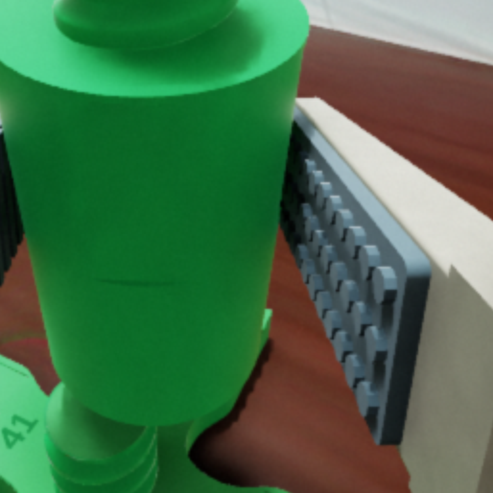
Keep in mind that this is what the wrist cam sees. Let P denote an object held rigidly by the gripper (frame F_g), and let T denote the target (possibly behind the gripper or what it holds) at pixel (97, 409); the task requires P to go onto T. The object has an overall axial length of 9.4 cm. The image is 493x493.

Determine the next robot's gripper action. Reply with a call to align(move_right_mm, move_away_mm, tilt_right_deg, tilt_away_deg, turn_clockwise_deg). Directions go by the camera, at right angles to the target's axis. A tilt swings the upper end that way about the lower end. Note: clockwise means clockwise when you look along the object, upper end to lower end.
align(-12.9, -7.5, 0, 3, 0)
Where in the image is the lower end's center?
[155, 328]
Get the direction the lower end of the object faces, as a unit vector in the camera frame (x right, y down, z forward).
[0.00, 0.76, 0.66]
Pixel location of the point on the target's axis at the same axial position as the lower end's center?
[91, 365]
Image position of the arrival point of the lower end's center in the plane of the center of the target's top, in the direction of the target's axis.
[156, 372]
